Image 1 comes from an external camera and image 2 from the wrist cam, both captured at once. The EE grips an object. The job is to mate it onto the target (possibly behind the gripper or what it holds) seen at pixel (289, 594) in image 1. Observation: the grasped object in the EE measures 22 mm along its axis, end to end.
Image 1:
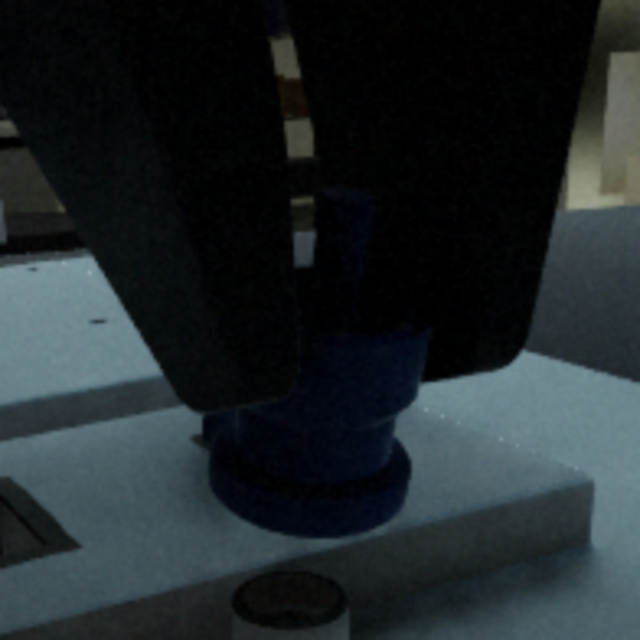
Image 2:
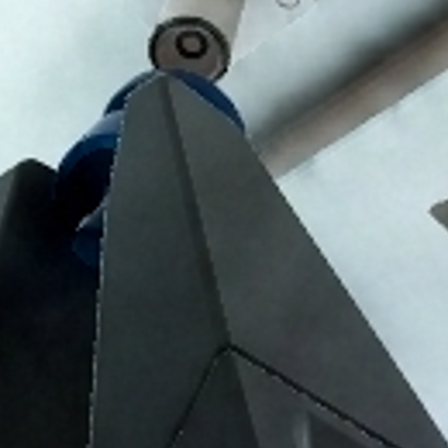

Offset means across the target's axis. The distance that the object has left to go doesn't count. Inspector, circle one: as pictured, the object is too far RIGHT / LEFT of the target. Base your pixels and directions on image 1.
Right
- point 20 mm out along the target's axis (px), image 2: (151, 169)
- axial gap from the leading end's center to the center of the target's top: 6.0 mm
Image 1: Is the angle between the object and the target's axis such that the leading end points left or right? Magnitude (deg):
7° left
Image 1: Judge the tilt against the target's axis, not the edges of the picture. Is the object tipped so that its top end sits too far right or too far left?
right
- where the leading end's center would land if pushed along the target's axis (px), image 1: (306, 561)
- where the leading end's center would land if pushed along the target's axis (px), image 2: (186, 103)
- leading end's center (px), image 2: (177, 135)
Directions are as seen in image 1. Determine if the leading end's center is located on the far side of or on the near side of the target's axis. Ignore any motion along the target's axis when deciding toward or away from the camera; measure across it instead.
far side
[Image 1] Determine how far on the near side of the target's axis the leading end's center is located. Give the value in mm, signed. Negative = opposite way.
-5.5
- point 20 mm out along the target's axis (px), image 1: (284, 319)
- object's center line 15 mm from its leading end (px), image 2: (121, 208)
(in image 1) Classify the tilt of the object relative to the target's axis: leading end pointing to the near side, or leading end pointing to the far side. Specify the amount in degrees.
9° to the far side
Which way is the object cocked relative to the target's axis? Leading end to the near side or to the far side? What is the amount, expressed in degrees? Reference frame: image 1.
9° to the far side
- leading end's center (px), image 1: (305, 488)
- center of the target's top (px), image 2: (188, 55)
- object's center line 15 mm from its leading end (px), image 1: (332, 296)
